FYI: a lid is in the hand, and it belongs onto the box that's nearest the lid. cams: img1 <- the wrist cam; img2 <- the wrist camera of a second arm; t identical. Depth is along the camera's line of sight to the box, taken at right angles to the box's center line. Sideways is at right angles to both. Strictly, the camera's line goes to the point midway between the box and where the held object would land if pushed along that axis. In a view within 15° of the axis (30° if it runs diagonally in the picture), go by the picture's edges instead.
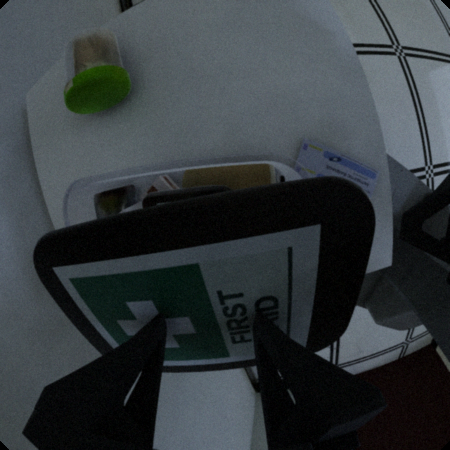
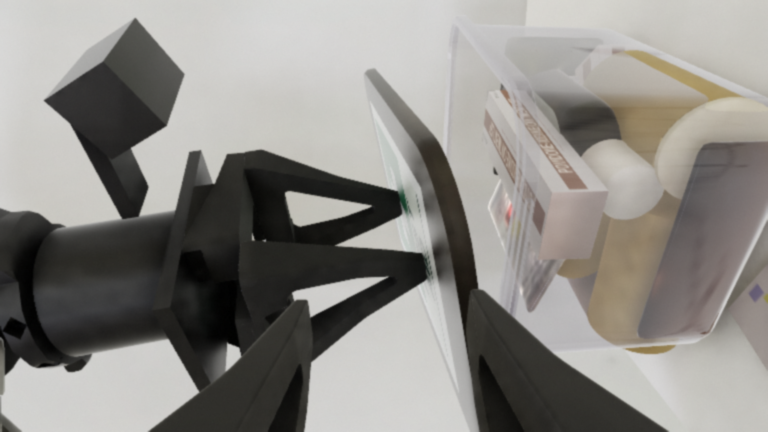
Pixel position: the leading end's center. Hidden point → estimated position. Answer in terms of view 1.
x=200, y=314
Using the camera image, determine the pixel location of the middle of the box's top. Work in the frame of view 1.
x=168, y=265
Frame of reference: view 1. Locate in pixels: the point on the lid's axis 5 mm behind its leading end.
x=200, y=321
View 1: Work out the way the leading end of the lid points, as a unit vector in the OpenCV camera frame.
[-0.04, -0.45, 0.89]
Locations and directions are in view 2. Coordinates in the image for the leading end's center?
x=421, y=223
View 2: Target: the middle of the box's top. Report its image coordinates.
x=464, y=167
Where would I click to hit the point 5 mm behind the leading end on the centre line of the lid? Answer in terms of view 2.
x=411, y=226
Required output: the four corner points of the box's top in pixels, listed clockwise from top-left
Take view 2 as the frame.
x=449, y=7, x=531, y=103, x=486, y=399, x=440, y=191
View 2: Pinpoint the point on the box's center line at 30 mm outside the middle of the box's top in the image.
x=406, y=169
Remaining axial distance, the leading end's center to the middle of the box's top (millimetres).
24 mm
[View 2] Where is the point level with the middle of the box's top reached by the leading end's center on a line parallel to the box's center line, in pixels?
x=469, y=222
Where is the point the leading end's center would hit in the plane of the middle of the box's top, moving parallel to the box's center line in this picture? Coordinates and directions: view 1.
x=209, y=290
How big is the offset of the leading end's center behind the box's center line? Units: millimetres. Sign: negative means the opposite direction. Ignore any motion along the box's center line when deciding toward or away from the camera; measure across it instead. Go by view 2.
-13
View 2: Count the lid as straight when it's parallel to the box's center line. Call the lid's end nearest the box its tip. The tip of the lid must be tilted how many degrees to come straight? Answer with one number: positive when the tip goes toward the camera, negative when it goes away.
+4°
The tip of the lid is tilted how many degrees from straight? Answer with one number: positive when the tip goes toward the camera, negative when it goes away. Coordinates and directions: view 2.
-4°
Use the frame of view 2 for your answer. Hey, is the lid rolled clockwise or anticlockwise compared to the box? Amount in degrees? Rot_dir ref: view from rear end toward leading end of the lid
5° anticlockwise
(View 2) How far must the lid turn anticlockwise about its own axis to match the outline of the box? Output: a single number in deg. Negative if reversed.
-5
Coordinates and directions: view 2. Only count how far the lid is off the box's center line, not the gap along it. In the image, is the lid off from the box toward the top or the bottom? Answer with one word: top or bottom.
bottom
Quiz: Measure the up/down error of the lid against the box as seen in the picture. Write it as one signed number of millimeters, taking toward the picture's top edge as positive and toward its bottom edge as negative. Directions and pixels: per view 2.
-28 mm
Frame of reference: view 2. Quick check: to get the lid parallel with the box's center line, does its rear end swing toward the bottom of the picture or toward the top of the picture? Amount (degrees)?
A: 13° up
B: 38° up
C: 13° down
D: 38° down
A
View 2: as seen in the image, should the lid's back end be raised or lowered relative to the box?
it should be raised.
